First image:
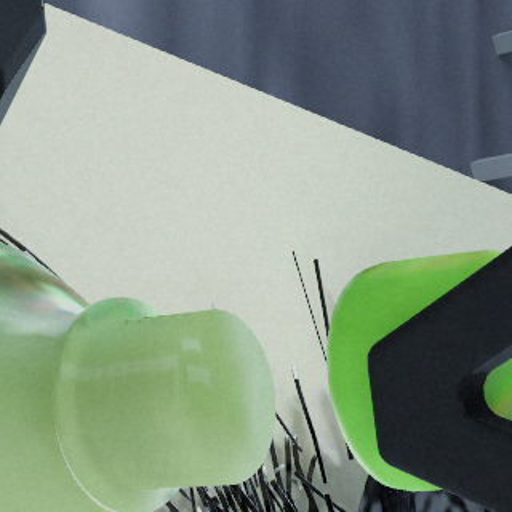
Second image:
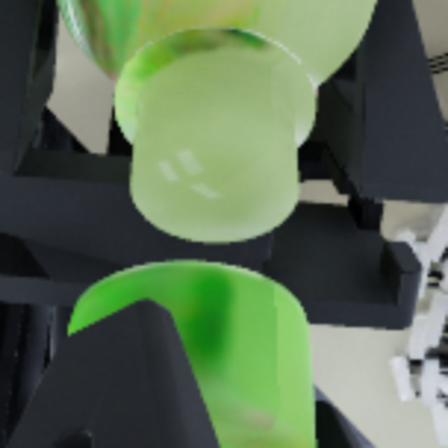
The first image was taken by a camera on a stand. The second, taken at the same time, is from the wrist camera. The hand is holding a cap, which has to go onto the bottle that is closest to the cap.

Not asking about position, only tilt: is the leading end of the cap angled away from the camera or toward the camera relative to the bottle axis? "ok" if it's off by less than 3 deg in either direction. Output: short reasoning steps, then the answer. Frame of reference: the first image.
If it were straight, the cap would be seen about 57° from end-on
It's seen about 56° from end-on
Its back end leans 57 - 56 = 1° toward the camera, so its leading end points away from the camera
Answer: ok

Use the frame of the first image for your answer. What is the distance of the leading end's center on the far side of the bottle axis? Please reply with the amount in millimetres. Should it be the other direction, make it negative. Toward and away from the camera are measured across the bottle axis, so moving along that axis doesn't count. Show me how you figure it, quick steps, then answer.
The first image: leading end at (393, 376), bottle at (224, 396)
The second image: leading end at (189, 327), bottle at (215, 192)
Let g be the gap along the axis, d the offset away from the first image's camera, and s the offset downward in the first image
s ≈ -0.2 mm
In the first image it looks 22.4 mm out along the axis: 0.79 g + 0.61 d = 22.4
In the second image it looks 17.0 mm out along the axis: 0.76 g - 0.49 d - 0.43 s = 17.0
Solving: g = 25.0 mm, d = 4.3 mm
Answer: +4.3

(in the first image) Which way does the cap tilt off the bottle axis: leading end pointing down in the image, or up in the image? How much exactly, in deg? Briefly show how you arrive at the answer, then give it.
Leading end at (393, 376)
10 mm back along its center line: (457, 368)
If it were straight, that would be at (458, 369)
The difference has a component of 1.4 px up in the image
At about 7.83 px/mm, that's 1.4 / 7.83 = 0.2 mm
Its back end leans asin(0.2 / 10) = 1° that way, so its leading end points down in the image
Answer: Down, 1 deg
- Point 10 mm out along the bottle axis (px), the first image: (283, 390)
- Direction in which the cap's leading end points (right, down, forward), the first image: [-0.74, 0.19, 0.64]
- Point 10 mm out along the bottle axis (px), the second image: (214, 247)
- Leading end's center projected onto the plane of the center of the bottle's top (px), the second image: (193, 177)
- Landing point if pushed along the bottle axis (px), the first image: (243, 392)

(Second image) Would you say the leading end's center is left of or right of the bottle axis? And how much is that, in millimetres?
Left, 3.0 mm

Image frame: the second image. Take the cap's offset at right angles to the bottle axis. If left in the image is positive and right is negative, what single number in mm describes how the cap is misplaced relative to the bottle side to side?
+3.0 mm
